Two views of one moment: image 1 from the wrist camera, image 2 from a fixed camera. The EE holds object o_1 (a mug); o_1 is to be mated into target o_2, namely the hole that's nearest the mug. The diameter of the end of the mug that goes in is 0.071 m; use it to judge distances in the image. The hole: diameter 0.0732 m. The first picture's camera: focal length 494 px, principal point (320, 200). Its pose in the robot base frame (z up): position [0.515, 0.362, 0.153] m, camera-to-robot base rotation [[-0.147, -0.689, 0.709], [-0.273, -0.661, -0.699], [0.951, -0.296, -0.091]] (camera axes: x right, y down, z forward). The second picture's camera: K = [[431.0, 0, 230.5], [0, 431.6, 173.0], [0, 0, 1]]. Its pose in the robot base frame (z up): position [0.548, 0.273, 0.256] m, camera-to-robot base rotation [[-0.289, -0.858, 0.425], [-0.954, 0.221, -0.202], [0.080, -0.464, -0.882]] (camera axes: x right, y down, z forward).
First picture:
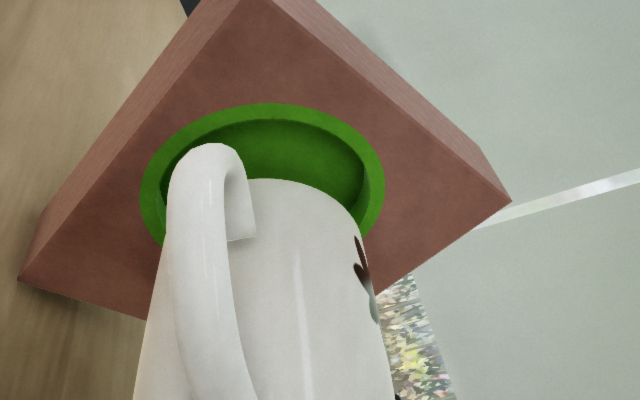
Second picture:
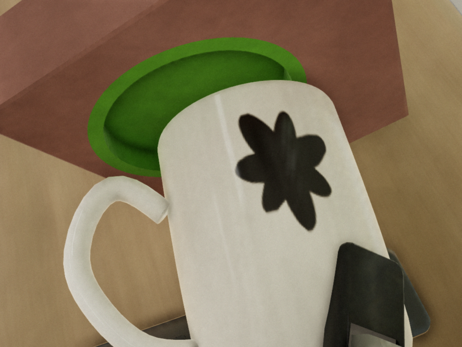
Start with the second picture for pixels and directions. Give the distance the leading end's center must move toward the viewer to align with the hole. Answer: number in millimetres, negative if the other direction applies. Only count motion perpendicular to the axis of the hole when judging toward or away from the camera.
11.3
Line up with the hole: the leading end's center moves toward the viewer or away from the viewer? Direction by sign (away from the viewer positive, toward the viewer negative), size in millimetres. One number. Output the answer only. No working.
-11.3
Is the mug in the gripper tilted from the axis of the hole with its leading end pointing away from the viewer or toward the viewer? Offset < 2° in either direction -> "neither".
neither
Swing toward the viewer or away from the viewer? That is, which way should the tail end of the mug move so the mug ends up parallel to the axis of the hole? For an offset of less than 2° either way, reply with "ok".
ok
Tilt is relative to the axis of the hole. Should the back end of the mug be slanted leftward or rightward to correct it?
It should be slanted rightward.
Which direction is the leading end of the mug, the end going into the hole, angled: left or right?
right
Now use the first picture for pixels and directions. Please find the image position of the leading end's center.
(265, 253)
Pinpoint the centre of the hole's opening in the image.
(267, 206)
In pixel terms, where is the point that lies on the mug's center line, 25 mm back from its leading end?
(265, 309)
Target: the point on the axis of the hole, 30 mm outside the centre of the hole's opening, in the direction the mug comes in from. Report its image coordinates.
(274, 275)
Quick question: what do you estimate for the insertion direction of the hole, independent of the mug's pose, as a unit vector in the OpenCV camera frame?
[-0.15, -0.69, 0.71]
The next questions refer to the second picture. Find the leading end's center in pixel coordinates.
(246, 135)
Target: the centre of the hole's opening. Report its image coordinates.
(202, 121)
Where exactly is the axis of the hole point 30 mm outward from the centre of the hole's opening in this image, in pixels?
(224, 190)
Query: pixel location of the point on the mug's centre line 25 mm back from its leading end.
(261, 192)
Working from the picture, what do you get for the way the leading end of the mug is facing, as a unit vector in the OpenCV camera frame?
[-0.21, -0.89, 0.41]
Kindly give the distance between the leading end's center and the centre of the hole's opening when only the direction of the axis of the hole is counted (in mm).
5.8 mm
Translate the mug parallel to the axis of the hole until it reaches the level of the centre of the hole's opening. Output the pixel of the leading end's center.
(242, 123)
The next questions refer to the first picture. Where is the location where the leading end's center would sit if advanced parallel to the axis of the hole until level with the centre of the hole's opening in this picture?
(263, 241)
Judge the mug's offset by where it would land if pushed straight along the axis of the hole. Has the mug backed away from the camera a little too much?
Yes
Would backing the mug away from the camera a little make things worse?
Yes
